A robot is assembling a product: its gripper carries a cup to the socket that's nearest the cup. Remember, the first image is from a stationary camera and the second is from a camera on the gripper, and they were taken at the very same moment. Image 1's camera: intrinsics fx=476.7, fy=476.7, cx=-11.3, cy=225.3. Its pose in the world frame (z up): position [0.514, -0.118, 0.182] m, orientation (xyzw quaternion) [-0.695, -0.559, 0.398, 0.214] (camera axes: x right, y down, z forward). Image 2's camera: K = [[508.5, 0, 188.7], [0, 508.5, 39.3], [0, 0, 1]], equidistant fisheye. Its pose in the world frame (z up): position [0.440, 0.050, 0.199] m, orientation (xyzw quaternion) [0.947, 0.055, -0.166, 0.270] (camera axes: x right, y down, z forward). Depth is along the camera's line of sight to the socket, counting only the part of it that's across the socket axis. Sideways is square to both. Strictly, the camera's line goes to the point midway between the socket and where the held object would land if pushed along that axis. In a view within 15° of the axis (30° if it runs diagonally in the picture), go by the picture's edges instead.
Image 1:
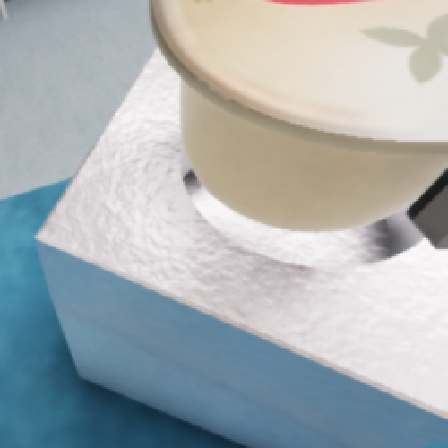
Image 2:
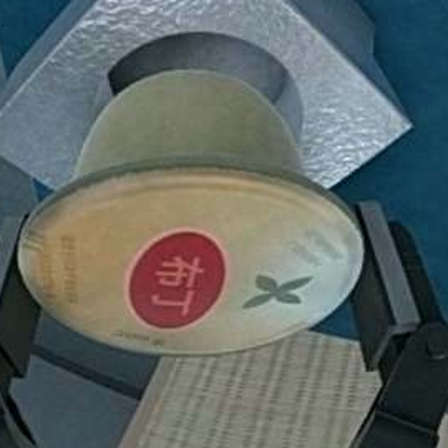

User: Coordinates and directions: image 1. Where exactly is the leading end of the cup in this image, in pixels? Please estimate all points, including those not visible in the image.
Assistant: (294, 147)
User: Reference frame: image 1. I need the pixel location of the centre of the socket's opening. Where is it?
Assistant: (303, 163)
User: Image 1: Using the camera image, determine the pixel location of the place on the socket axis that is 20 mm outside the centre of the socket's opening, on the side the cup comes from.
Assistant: (331, 111)
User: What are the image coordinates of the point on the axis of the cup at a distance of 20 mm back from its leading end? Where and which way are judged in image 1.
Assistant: (319, 93)
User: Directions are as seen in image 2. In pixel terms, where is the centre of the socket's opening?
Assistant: (198, 126)
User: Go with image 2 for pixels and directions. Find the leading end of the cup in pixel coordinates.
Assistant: (189, 143)
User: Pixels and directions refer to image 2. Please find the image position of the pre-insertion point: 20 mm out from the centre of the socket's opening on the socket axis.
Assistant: (199, 171)
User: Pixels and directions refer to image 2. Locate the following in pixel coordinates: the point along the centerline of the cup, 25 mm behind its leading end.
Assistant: (190, 206)
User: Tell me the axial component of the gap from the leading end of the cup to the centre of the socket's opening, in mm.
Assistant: 5
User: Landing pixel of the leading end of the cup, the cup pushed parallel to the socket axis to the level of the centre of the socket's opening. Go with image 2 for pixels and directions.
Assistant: (189, 133)
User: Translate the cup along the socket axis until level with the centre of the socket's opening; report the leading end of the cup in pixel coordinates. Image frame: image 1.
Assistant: (288, 158)
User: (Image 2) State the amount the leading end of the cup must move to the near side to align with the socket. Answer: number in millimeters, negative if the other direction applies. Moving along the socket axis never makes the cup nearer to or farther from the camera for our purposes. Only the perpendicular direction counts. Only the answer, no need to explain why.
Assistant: 3
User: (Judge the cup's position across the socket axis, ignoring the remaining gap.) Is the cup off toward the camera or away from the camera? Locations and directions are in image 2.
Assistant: away from the camera
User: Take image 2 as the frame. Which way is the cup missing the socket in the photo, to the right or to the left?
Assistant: It's missing it to the left.
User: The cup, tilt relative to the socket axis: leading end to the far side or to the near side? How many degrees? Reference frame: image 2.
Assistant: 2 degrees to the near side
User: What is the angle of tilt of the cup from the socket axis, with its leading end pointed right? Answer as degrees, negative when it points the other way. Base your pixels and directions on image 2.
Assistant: -1
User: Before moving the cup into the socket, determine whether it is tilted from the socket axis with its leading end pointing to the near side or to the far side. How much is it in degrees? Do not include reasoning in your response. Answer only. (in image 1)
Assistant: 2 degrees to the far side
